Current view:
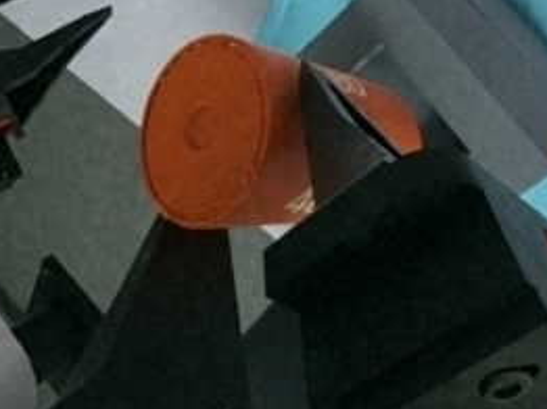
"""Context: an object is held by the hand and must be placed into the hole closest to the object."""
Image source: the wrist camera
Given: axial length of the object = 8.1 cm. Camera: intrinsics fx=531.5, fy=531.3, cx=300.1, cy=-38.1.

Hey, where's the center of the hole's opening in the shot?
(378, 133)

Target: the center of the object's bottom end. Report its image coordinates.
(362, 148)

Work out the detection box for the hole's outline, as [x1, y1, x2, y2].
[298, 42, 472, 223]

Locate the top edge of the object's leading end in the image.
(373, 83)

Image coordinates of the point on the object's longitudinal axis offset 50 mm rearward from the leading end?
(276, 135)

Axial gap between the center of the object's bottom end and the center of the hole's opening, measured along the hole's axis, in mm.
17.2 mm

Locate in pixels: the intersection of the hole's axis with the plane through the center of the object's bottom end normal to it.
(361, 147)

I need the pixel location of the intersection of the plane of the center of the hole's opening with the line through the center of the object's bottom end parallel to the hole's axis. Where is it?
(379, 134)

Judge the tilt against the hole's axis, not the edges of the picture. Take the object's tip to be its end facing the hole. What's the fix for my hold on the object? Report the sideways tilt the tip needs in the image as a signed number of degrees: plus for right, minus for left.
-9°

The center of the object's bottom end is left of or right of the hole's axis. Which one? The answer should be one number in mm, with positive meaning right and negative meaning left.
0.4

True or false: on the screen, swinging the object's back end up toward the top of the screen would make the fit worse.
True

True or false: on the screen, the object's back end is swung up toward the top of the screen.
True
